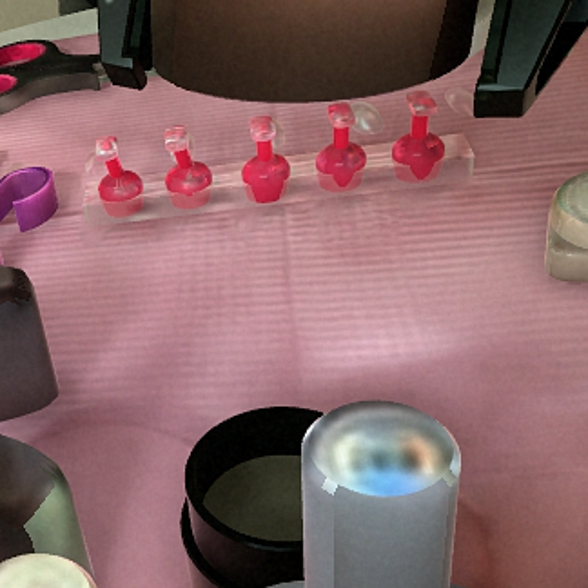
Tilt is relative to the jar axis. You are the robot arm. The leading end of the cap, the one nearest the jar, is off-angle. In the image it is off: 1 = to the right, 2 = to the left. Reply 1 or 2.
2
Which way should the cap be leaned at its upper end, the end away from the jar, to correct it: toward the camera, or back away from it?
Toward the camera
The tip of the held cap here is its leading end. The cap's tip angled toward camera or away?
toward
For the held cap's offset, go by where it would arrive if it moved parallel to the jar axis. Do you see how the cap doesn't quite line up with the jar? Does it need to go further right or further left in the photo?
It needs to go further left.
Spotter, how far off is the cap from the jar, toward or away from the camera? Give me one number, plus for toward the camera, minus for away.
-2.4 mm
